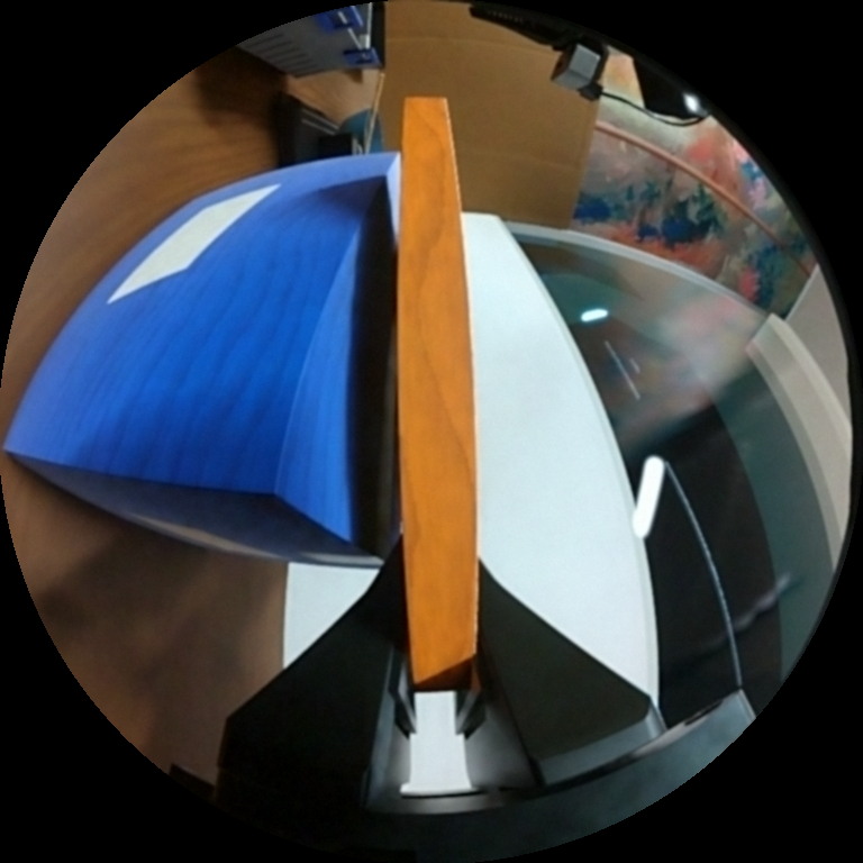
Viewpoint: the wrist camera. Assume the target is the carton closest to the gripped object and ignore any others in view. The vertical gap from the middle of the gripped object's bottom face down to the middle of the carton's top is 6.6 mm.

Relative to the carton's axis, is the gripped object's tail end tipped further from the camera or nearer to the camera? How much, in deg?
1° further
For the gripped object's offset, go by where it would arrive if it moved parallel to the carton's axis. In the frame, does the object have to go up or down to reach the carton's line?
It has to go up in the frame.
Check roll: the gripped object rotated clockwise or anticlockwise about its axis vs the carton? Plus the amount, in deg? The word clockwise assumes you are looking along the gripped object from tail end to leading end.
28° anticlockwise
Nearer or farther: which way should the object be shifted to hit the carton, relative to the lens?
Farther
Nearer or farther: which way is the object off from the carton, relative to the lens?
Nearer
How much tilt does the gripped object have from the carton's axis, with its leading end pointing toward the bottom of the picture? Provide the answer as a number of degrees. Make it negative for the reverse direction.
1
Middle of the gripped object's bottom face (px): (408, 375)
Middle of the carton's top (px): (394, 356)
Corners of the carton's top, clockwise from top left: (399, 151), (407, 342), (401, 571), (272, 498)
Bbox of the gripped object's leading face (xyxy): [404, 97, 415, 694]
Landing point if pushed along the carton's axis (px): (386, 375)
